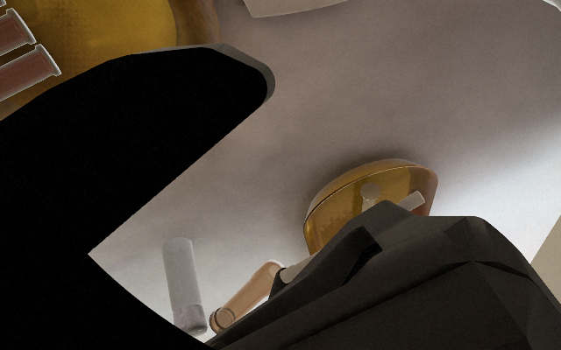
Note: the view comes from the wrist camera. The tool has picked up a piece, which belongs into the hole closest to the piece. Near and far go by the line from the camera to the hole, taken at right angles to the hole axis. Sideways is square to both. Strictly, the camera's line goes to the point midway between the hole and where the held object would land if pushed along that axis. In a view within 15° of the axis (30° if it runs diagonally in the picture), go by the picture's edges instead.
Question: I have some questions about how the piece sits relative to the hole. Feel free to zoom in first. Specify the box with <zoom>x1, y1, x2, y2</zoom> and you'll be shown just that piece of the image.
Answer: <zoom>230, 230, 330, 330</zoom>
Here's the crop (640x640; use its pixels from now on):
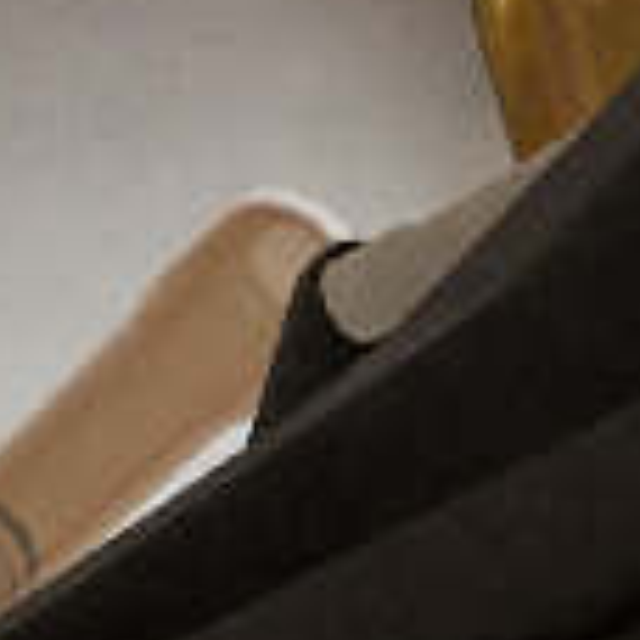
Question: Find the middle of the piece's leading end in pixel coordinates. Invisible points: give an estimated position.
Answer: (346, 305)
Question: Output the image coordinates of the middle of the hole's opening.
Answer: (292, 268)
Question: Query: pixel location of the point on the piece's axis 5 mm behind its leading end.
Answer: (422, 260)
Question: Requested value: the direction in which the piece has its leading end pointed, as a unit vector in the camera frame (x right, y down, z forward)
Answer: [-0.74, 0.54, 0.40]
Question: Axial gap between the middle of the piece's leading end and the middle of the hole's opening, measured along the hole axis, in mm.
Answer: 3.3 mm
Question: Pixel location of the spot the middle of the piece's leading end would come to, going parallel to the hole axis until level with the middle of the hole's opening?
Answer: (314, 338)
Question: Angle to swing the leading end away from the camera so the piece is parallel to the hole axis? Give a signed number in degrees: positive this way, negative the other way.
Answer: 14
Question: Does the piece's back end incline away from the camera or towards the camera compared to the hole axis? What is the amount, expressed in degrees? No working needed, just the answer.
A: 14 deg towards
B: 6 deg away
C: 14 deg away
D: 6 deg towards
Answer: C
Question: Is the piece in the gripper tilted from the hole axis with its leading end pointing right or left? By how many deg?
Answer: 13 deg left
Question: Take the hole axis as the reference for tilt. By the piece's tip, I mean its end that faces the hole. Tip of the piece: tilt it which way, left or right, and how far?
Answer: 13° to the right
